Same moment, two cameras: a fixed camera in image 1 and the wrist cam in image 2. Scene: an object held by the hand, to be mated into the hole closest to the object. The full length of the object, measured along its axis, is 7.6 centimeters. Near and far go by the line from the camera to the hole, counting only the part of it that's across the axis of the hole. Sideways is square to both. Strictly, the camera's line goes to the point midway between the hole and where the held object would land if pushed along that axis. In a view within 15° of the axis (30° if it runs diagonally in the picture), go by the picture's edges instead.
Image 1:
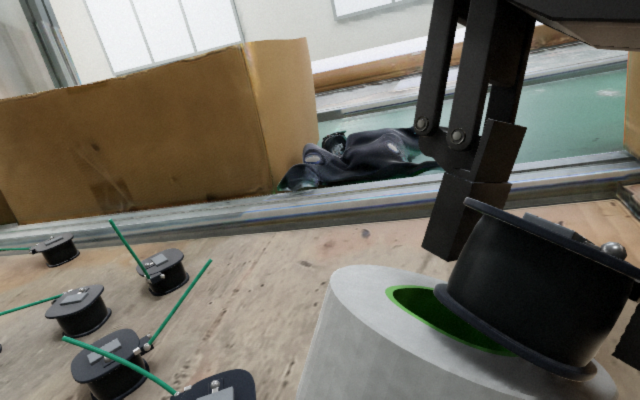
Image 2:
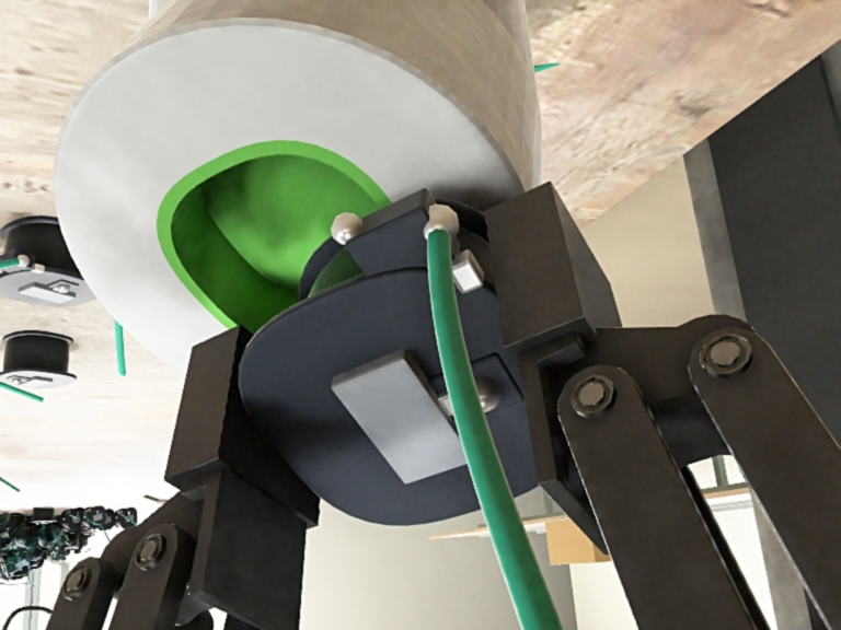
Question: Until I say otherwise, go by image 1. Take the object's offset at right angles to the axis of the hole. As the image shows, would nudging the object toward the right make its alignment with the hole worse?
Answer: Yes

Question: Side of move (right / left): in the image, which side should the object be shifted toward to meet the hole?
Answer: Left

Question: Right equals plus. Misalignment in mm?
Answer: 10.6 mm

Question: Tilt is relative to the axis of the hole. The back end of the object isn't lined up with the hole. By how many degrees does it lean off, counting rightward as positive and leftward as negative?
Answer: +8°

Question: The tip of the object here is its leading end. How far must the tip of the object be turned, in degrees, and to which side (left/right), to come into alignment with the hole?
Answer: 8 degrees, right

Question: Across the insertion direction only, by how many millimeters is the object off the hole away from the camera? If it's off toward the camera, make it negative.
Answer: -16.3 mm

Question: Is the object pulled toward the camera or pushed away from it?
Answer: pulled

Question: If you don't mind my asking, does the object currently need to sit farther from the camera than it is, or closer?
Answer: farther
